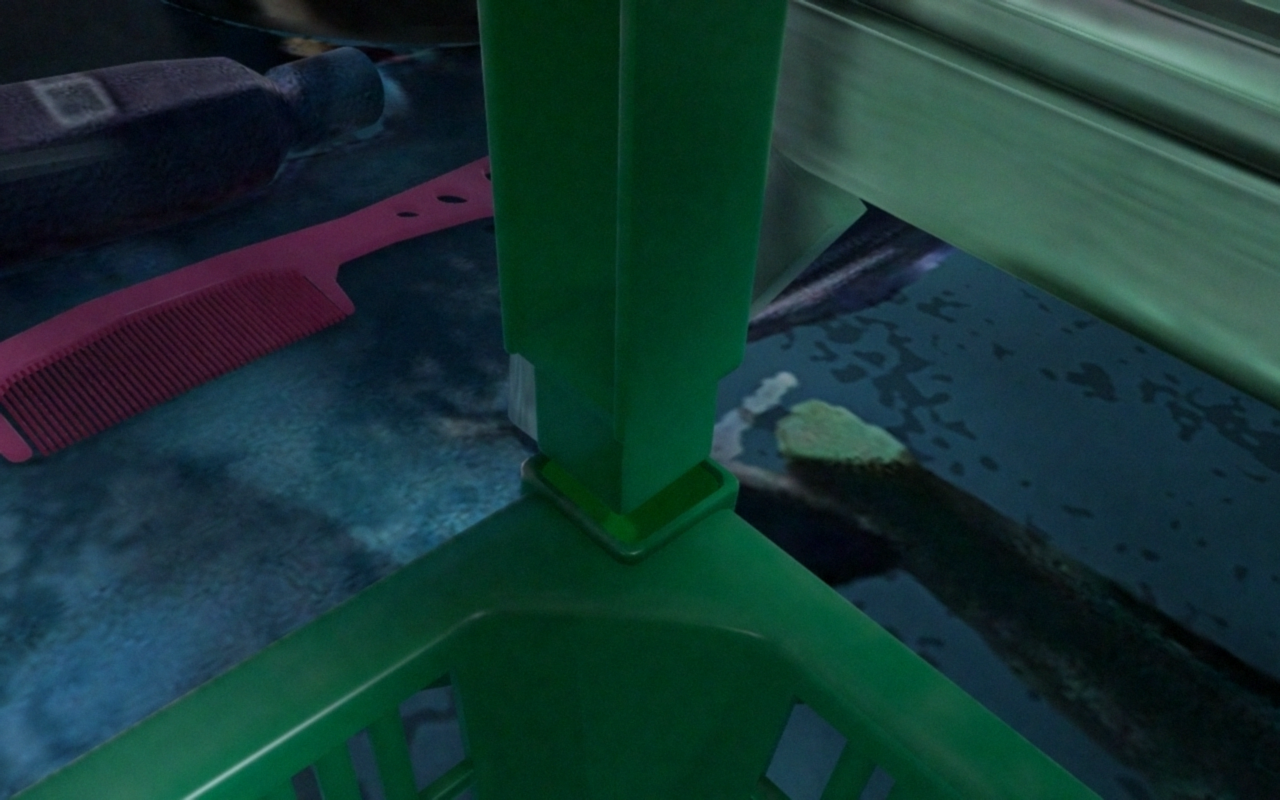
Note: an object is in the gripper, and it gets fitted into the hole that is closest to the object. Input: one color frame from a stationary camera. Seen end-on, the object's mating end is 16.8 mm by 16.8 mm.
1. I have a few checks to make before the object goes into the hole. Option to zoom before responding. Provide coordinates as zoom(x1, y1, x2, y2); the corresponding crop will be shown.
zoom(200, 0, 910, 710)
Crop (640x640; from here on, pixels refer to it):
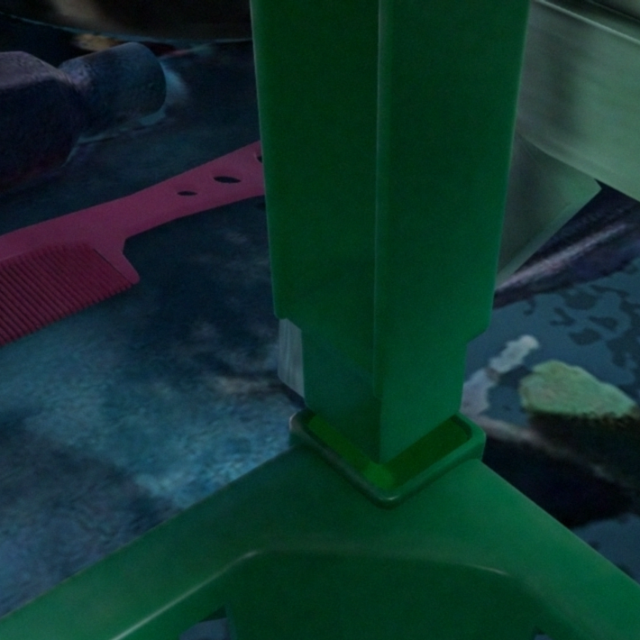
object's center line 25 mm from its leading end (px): (385, 275)
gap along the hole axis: 1.5 mm
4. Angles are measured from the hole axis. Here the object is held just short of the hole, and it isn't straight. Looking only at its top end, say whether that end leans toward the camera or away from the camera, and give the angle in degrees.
Toward the camera, 4.6°
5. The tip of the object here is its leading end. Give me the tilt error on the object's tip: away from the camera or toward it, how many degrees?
Away from the camera, 4.6°
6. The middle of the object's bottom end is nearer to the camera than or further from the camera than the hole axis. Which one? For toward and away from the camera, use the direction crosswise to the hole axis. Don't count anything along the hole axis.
further
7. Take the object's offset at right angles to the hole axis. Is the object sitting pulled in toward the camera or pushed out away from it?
Pushed out away from the camera, 1.9 mm.
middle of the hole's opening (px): (389, 425)
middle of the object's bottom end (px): (382, 408)
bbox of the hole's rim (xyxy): [299, 367, 477, 492]
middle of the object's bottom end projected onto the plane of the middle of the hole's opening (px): (381, 415)
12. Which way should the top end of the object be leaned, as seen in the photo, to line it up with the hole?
Right
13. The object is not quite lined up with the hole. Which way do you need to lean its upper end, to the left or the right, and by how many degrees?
To the right, 4.0°
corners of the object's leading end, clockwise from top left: (300, 405), (385, 351), (464, 411), (379, 473)
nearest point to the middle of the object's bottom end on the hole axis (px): (390, 418)
